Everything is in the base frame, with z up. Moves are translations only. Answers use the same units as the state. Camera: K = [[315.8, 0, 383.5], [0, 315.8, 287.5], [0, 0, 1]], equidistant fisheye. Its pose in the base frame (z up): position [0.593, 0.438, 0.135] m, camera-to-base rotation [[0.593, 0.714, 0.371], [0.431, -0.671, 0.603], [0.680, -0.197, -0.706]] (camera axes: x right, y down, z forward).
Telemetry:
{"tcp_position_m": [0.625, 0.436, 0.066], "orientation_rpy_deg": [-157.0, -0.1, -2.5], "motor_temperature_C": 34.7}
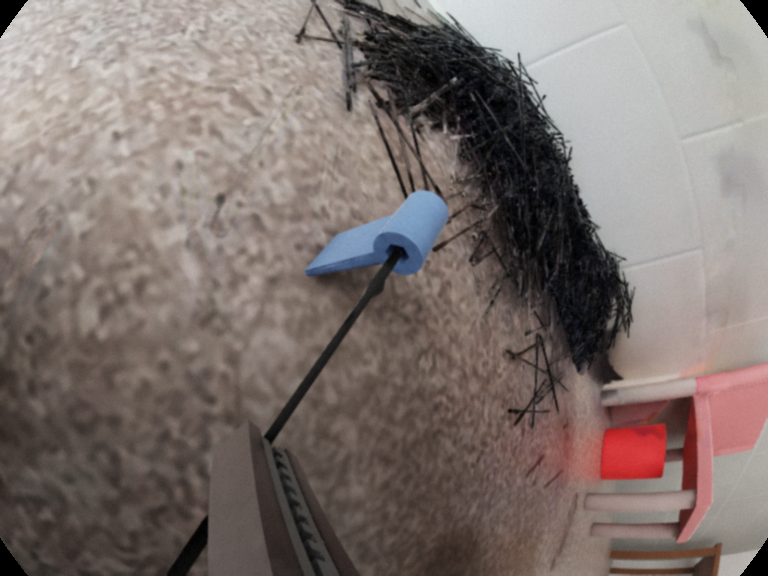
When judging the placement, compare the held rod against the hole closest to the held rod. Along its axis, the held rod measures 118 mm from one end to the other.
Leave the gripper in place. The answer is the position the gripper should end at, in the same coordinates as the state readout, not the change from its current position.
[0.625, 0.436, 0.066]
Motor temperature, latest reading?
34.7 C
